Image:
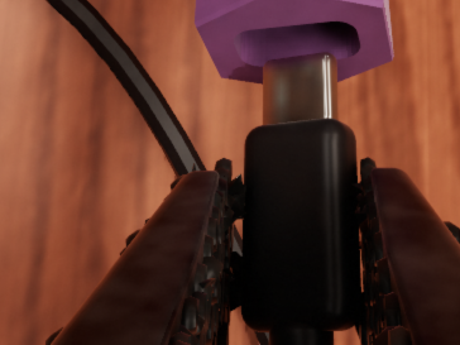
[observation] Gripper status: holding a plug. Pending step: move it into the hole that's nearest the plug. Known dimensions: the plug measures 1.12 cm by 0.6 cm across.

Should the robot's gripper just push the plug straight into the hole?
No. Tilt the plug's rear end 13° toward the camera, pivoting on its leading end. Twist it 16° clockwise, as seen from its rear end. Then push it straight in.

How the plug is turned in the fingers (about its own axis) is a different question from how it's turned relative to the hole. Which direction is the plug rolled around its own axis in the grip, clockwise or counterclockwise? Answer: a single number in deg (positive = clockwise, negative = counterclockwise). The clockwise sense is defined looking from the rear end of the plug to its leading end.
-25
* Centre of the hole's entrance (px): (297, 44)
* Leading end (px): (299, 56)
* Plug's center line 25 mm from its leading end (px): (301, 319)
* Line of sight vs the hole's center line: 61°
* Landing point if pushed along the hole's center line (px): (299, 44)
